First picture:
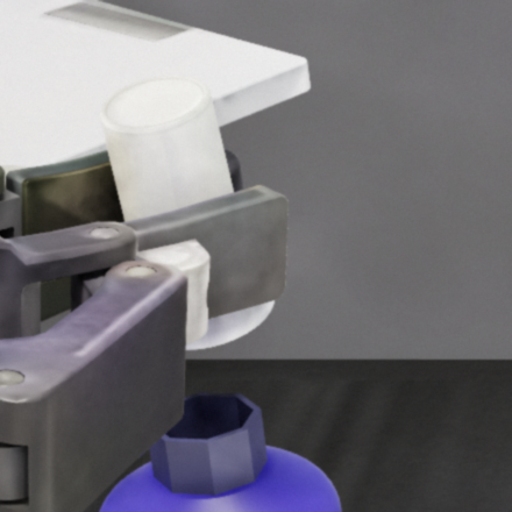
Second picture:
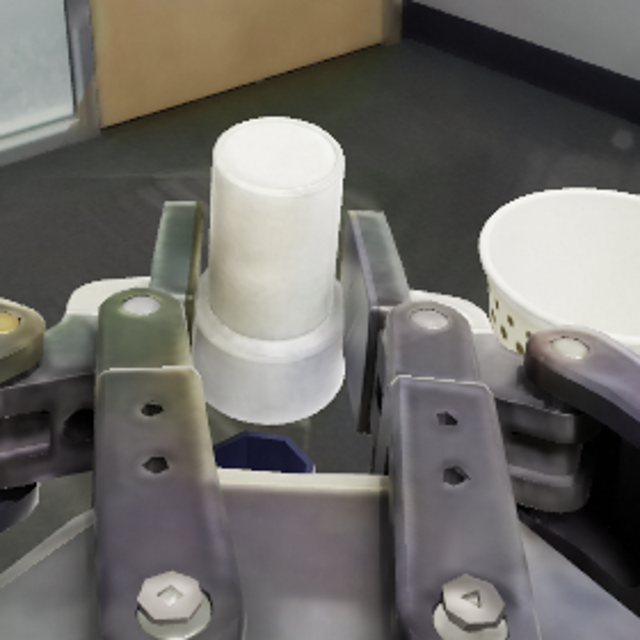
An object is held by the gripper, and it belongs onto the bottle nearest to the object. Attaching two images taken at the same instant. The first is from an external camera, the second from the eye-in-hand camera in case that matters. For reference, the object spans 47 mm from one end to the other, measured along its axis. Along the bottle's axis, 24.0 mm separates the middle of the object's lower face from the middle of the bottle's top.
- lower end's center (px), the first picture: (204, 309)
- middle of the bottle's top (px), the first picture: (203, 417)
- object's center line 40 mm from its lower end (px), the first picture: (162, 133)
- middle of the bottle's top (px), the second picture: (254, 473)
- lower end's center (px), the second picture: (266, 361)
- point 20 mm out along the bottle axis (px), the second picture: (251, 386)
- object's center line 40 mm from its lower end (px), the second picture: (277, 186)
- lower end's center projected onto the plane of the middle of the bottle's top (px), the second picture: (269, 466)
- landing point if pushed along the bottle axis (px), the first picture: (218, 417)

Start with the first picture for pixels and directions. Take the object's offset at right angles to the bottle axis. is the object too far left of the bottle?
no

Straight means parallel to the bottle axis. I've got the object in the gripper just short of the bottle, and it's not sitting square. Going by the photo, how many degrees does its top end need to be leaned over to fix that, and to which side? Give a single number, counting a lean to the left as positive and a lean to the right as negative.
-5°

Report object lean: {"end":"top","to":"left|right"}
{"end":"top","to":"left"}

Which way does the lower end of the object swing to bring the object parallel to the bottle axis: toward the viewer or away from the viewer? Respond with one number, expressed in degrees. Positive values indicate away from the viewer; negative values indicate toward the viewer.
-8

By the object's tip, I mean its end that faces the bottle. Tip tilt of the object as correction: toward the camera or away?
As correction, the tip should be tilted 8° toward the camera.

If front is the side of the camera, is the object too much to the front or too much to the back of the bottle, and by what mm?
Too much to the front, 1.3 mm.

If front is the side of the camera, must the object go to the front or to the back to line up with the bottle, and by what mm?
To the back, 1.3 mm.

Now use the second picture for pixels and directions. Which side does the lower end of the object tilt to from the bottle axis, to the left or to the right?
left

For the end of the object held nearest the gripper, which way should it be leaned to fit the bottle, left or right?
left
